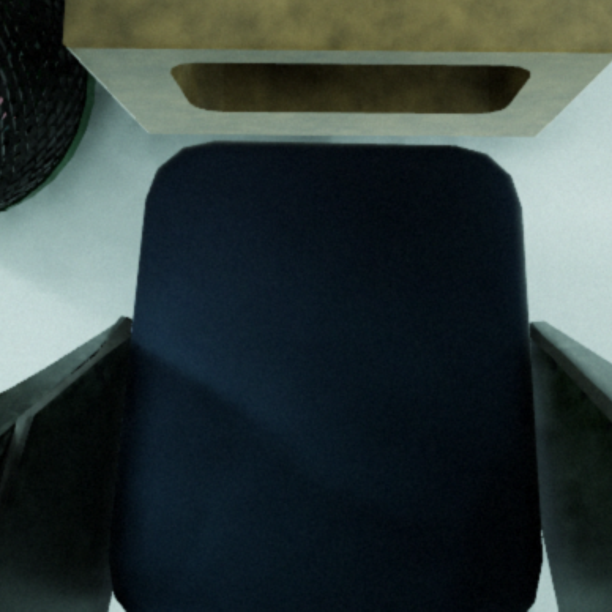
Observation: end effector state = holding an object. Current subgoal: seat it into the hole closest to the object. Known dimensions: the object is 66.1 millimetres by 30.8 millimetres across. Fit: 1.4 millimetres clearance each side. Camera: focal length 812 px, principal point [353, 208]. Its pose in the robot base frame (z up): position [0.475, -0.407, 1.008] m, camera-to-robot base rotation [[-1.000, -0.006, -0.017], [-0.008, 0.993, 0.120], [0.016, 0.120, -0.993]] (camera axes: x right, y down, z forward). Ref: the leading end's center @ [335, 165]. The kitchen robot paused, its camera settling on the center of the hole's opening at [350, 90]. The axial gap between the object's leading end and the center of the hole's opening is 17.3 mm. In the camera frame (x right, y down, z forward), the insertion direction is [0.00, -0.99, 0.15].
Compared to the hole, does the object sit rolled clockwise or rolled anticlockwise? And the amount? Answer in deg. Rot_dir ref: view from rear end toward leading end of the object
0°
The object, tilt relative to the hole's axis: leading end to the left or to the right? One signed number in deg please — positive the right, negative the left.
+1
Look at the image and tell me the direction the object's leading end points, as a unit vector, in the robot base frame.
[-0.01, -0.90, -0.44]
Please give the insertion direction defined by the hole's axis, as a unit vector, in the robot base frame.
[0.00, -0.96, -0.27]
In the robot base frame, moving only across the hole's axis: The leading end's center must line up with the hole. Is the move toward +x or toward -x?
-x
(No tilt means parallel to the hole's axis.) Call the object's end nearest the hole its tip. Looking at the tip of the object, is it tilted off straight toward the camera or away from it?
Away
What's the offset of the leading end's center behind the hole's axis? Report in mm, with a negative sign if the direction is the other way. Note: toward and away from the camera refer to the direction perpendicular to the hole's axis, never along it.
-8.4
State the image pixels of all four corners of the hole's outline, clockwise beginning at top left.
[163, 62], [538, 65], [502, 114], [195, 111]
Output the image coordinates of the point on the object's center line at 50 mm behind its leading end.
[329, 437]
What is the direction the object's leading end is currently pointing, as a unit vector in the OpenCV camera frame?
[0.01, -0.94, 0.33]
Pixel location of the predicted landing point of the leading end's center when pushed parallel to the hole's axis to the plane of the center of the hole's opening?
[336, 78]
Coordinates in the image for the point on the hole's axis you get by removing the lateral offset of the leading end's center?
[350, 174]
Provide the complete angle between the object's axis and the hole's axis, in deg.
11°
